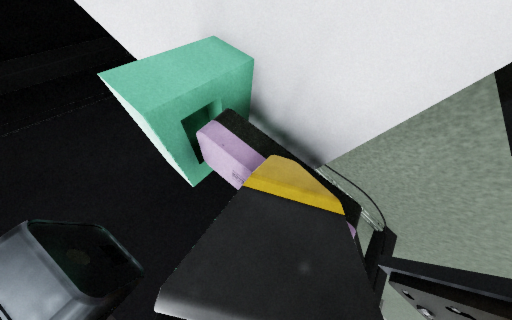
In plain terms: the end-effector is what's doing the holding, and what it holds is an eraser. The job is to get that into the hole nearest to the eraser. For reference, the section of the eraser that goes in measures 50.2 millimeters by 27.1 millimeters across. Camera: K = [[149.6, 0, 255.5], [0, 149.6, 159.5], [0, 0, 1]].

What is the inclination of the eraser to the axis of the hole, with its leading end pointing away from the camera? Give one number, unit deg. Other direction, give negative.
-6
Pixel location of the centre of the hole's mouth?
(208, 135)
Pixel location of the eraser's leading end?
(212, 135)
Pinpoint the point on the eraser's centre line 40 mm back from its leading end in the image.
(252, 167)
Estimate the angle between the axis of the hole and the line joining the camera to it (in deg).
56°
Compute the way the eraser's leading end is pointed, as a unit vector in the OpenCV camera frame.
[-0.78, -0.61, 0.14]
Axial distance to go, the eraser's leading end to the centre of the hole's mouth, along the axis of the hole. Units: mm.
2.4 mm
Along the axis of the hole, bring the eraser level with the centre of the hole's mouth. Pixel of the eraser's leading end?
(210, 134)
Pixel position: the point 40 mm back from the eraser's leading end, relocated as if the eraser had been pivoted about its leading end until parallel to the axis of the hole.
(251, 167)
